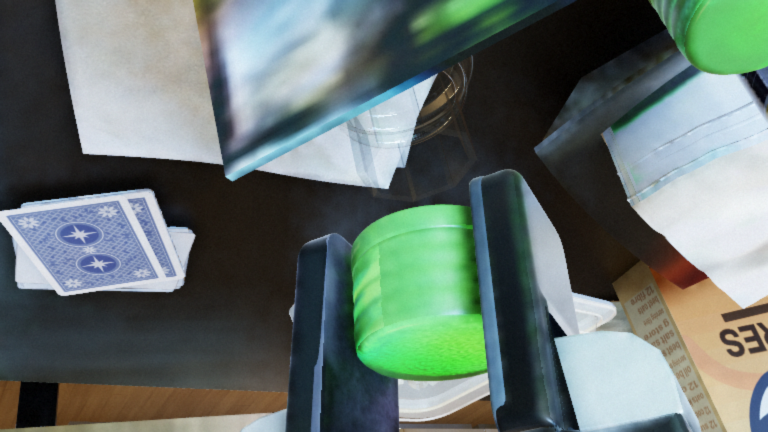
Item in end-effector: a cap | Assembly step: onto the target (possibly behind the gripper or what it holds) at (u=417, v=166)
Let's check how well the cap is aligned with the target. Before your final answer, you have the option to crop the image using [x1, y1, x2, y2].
[210, 30, 550, 370]
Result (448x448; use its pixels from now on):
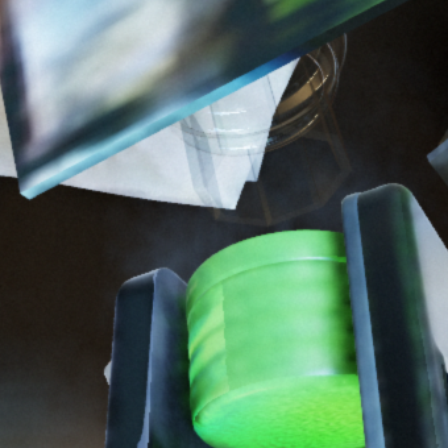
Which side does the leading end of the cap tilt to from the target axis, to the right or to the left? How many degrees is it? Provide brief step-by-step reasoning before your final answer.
Leading end at [293, 287]
10 mm back along its center line: [300, 363]
If it were straight, that would be at [312, 361]
The difference has a component of 11.9 px to the left
At about 8.8 px/mm, that's 11.9 / 8.8 = 1.4 mm
Its back end leans asin(1.4 / 10) = 8° that way, so its leading end points to the right
So: 8 deg right
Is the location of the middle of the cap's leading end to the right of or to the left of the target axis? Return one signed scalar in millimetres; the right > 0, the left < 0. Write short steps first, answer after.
Leading end at [293, 287], target at [273, 179]
Gap along the axis ≈ 15.2 mm
Pushed straight on, it lands at [267, 188]
Its miss has a component of 8.0 px to the left
Scale that way ≈ 7.83 px/mm
Offset = 8.0 / 7.83 = 1.0 mm
So: -1.0
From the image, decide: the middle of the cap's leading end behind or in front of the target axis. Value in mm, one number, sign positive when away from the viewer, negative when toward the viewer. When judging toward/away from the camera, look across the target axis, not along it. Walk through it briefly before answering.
Leading end at [293, 287], target at [273, 179]
Gap along the axis ≈ 15.2 mm
Pushed straight on, it lands at [267, 188]
Its miss has a component of 7.1 px away from the viewer
Scale that way ≈ 4.65 px/mm
Offset = 7.1 / 4.65 = 1.5 mm
So: +1.5
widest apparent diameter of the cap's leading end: 217 px
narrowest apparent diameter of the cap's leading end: 107 px
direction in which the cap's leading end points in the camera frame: [-0.05, -0.84, 0.54]
